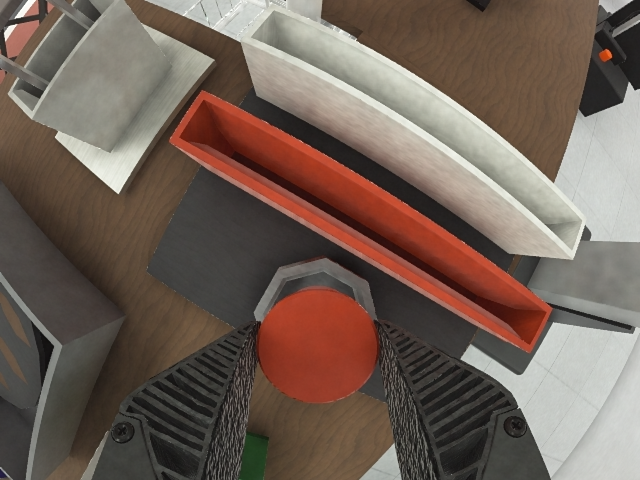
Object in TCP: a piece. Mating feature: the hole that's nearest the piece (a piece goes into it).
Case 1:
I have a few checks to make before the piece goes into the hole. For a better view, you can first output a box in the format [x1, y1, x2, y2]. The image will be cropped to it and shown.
[230, 200, 430, 400]
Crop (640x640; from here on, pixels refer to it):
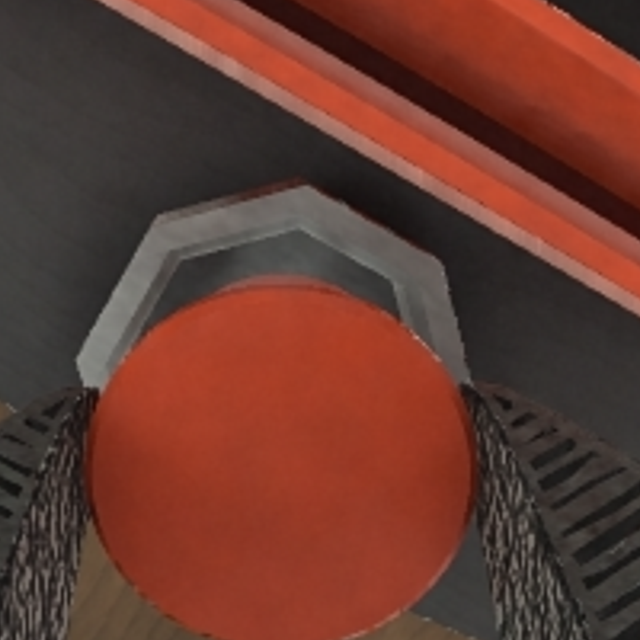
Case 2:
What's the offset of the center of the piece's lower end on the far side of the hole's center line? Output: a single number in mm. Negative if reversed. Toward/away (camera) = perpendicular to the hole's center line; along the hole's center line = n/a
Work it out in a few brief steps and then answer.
Leading end at (280, 392), hole at (277, 385)
Gap along the axis ≈ 10.3 mm
Pushed straight in, it lands at (276, 372)
Its miss has a component of 13.3 px to the near side
Scale that way ≈ 6.71 px/mm
Offset = 13.3 / 6.71 = 2.0 mm
Answer: -2.0
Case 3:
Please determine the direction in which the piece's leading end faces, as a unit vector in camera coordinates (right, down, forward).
[-0.01, -0.02, 1.00]
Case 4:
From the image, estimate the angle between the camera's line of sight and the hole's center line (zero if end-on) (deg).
16°
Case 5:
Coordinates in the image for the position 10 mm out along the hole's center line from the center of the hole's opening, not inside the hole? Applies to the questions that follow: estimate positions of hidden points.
(281, 406)
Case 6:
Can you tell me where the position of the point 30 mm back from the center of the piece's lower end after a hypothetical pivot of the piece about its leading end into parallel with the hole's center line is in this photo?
(297, 471)
